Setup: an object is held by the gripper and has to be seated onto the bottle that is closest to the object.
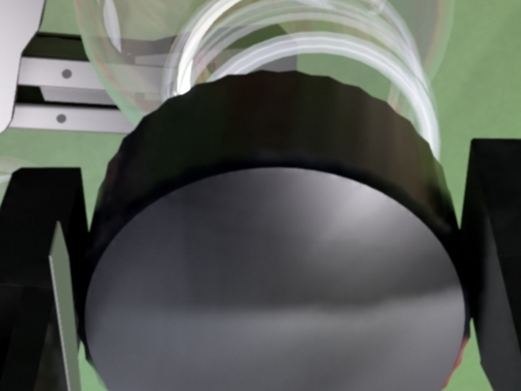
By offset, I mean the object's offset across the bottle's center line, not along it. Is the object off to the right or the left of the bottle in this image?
The left

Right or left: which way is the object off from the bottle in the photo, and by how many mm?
Left, 6.2 mm

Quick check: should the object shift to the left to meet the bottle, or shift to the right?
It should shift to the right.

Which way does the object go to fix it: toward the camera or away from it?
Away from the camera, 1.4 mm.

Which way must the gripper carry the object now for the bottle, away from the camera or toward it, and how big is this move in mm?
Away from the camera, 1.4 mm.

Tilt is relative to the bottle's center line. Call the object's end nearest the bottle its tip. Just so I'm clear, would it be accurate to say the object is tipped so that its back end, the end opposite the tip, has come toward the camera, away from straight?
No

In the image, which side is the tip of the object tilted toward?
Right

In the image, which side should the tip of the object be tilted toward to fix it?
Left

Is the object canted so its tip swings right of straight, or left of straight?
Right
